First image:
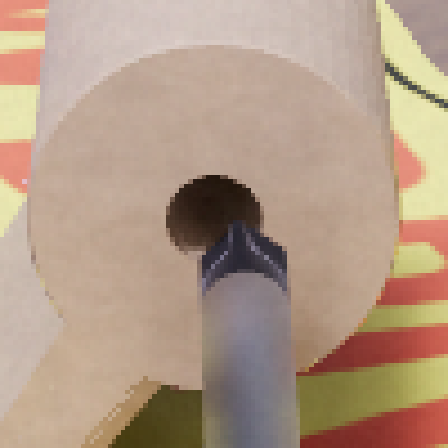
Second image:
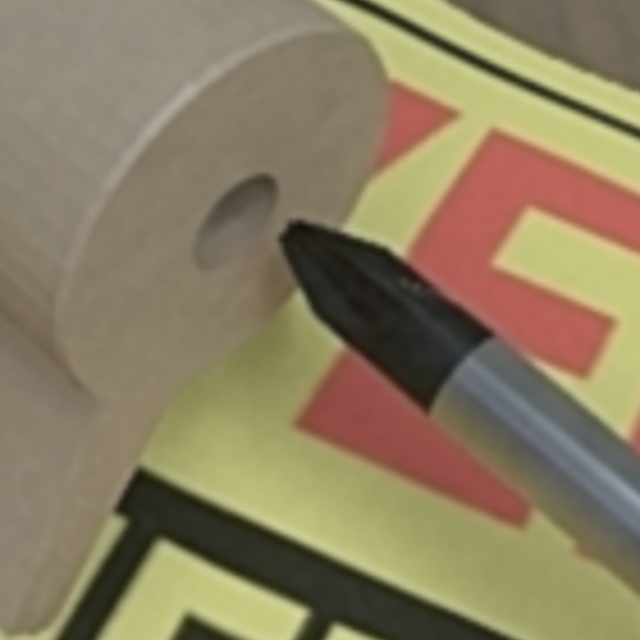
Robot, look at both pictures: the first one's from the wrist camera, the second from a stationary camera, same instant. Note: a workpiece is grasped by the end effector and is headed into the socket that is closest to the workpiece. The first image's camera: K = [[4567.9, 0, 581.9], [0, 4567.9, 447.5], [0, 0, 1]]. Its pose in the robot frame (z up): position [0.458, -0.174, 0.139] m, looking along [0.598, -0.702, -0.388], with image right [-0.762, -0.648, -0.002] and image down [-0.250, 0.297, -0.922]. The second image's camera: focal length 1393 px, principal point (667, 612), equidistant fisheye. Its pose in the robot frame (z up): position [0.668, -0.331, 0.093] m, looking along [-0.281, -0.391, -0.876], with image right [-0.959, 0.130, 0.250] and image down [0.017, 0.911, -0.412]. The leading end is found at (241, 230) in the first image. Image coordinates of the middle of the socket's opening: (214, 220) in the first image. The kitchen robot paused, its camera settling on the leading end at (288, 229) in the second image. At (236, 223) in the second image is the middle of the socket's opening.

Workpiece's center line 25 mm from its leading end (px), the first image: (248, 382)
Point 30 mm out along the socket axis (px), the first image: (215, 381)
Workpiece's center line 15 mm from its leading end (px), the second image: (479, 389)
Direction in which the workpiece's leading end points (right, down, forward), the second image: [-0.76, -0.65, 0.03]
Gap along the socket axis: 2.5 mm
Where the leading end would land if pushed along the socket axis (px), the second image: (259, 205)
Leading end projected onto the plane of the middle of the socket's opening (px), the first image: (240, 218)
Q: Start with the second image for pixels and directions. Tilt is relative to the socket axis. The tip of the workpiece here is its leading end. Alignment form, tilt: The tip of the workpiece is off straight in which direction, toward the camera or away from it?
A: The tip is off straight by 3° toward the camera.
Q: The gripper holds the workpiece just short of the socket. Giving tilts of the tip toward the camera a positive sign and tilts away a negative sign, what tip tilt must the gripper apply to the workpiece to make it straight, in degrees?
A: -3°
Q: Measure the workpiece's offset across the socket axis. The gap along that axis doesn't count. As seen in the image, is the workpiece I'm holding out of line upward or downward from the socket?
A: upward
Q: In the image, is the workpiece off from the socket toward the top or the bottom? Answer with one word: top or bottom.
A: top
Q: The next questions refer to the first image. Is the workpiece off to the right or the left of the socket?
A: It's off to the right.
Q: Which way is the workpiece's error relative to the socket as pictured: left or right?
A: Right
